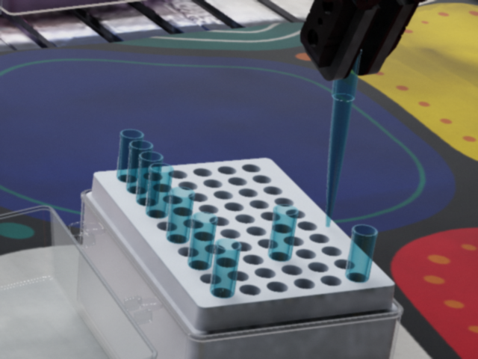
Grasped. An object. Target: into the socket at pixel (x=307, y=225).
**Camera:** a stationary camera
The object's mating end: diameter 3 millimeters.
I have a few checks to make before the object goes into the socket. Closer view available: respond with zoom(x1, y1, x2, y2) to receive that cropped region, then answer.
zoom(280, 150, 390, 260)
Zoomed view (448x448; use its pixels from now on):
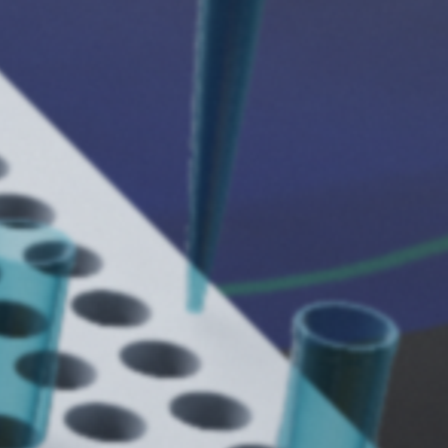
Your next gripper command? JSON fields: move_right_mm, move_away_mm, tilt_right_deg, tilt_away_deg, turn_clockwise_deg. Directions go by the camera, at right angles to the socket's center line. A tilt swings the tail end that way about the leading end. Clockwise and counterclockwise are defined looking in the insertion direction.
{"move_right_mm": -7.6, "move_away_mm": -1.3, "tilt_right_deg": 1, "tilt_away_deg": -2, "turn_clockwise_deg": 0}
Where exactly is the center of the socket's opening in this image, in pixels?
[111, 308]
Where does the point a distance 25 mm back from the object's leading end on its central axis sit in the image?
[224, 61]
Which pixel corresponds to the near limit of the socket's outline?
[109, 325]
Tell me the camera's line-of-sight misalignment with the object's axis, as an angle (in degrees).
67°
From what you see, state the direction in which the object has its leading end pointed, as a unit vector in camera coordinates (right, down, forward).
[-0.09, 0.92, 0.38]
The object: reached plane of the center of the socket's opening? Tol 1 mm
Yes
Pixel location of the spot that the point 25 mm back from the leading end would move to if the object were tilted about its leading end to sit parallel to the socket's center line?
[227, 66]
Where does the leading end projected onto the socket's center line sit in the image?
[112, 306]
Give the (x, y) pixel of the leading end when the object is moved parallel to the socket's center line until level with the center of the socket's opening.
[193, 313]
